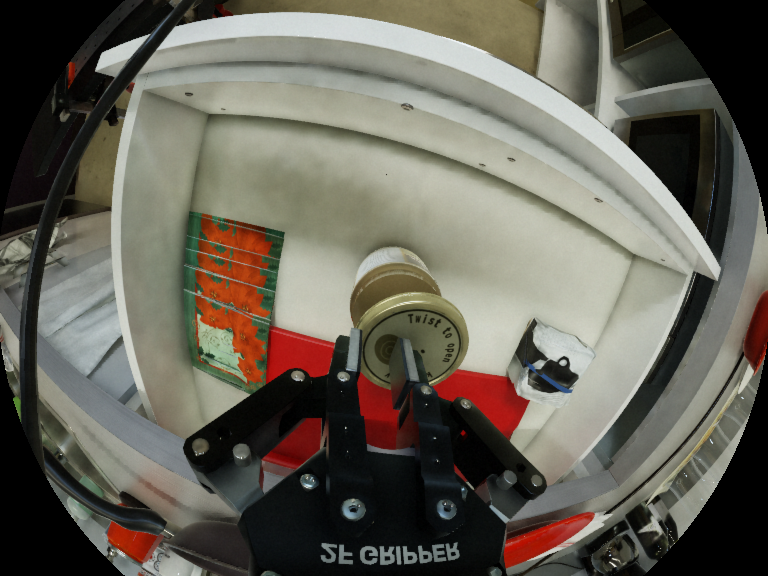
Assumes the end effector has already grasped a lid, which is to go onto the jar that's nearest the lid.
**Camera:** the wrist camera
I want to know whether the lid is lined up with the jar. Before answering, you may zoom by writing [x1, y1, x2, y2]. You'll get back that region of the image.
[310, 250, 500, 440]
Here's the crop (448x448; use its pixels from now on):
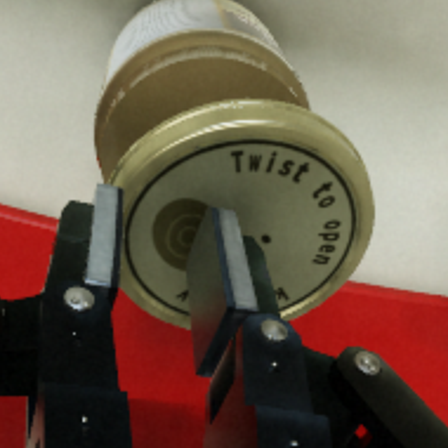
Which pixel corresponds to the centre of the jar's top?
(208, 160)
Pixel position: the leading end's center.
(238, 220)
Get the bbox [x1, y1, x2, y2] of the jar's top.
[99, 56, 314, 250]
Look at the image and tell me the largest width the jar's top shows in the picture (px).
215 px
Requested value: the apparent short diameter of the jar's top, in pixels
192 px
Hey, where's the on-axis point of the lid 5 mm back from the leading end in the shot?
(240, 232)
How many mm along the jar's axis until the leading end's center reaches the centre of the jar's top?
30.1 mm
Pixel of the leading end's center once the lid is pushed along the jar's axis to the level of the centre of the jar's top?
(227, 170)
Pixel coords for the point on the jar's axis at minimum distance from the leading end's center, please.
(216, 210)
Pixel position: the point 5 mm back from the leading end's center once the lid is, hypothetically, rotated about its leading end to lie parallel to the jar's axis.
(240, 230)
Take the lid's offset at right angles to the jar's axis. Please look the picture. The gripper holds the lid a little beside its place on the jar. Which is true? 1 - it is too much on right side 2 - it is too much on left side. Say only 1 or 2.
1
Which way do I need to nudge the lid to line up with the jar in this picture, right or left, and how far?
Left, 5.2 mm
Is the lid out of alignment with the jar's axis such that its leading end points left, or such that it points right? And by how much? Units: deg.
left, 0.4°
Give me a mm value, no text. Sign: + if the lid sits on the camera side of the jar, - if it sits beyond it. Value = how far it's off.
-4.4
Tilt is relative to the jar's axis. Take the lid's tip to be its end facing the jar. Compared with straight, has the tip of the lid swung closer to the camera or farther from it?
closer
